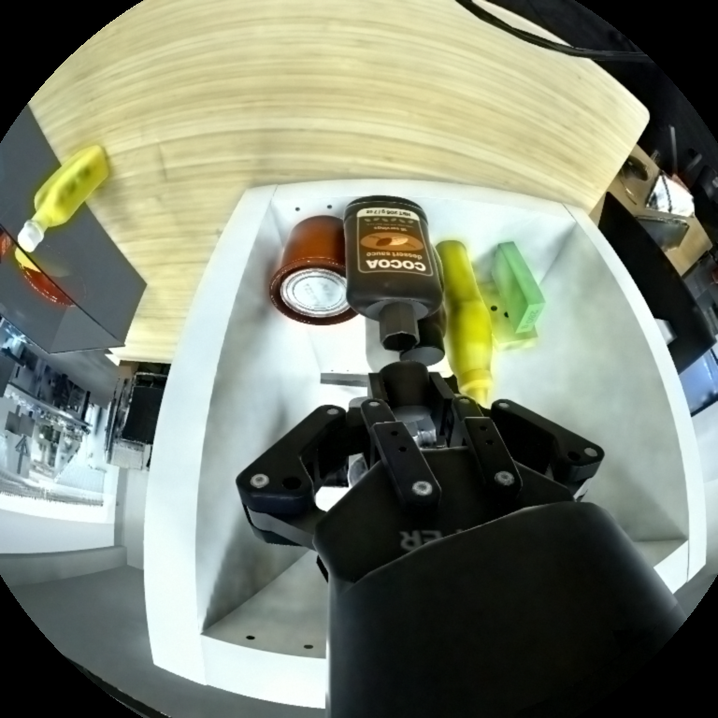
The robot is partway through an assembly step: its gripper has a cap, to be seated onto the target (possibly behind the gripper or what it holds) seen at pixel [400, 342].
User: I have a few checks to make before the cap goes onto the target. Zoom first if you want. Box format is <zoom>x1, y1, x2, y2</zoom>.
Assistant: <zoom>340, 290, 480, 430</zoom>
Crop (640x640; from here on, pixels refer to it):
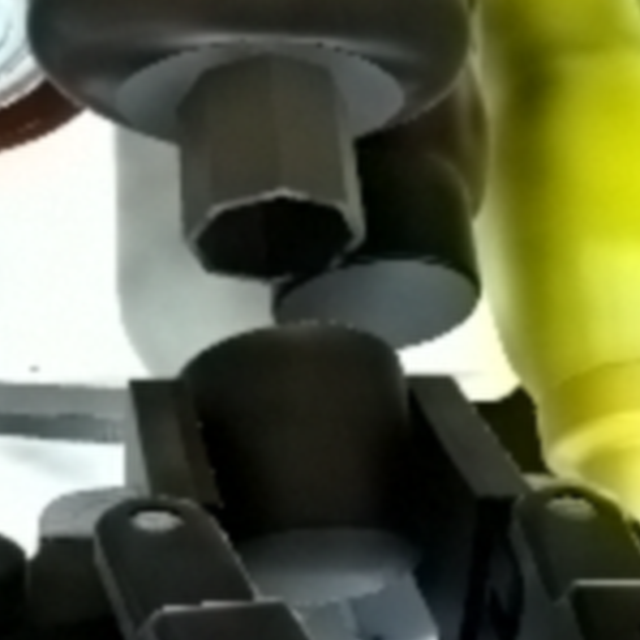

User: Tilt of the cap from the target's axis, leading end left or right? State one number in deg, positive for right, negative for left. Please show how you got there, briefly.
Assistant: Leading end at (287, 380)
20 mm back along its center line: (301, 522)
If it were straight, that would be at (298, 525)
The difference has a component of 3.1 px right
At about 8.06 px/mm, that's 3.1 / 8.06 = 0.4 mm
Its tail end leans asin(0.4 / 20) = 1° that way, so its leading end points left
=> -1

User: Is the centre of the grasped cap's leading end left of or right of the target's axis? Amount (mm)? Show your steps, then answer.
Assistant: Leading end at (287, 380), target at (274, 240)
Gap along the axis ≈ 21.4 mm
Pushed straight on, it lands at (275, 240)
Its miss has a component of 1.0 px right
Scale that way ≈ 7.25 px/mm
Offset = 1.0 / 7.25 = 0.1 mm
=> right, 0.1 mm
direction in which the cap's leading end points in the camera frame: [-0.02, -0.85, 0.52]
